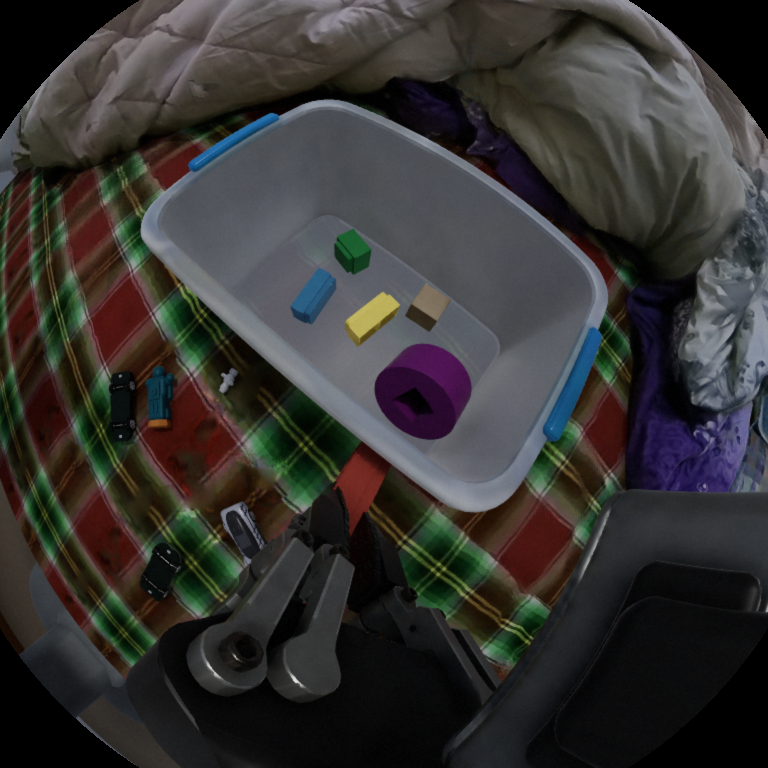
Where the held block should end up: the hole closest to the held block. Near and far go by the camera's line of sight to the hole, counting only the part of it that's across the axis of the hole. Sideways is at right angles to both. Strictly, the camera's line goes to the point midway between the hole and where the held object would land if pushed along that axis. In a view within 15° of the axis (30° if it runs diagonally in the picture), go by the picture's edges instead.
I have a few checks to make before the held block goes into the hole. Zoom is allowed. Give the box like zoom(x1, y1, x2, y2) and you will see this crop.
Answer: zoom(280, 350, 510, 580)
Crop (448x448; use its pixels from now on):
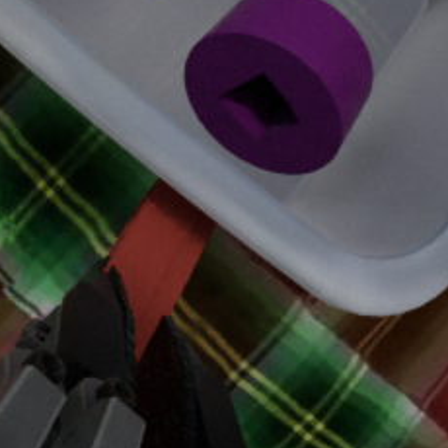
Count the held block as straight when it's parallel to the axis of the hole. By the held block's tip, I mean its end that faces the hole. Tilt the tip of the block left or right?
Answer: Right
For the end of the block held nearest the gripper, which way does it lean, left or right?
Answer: right
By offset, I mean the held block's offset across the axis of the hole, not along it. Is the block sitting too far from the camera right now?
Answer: No
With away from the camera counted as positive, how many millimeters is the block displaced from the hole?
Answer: -7.8 mm
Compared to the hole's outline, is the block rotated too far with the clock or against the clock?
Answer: against
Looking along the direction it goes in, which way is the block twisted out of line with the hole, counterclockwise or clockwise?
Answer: It's twisted 17° counterclockwise out of line.
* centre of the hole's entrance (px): [258, 108]
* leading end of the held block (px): [181, 204]
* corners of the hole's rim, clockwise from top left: [217, 96], [263, 72], [303, 121], [254, 141]
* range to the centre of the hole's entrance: 20.4 cm
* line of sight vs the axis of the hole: 49 degrees
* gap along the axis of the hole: 51.3 mm
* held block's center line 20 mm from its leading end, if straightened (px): [138, 257]
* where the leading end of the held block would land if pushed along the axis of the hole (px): [267, 95]
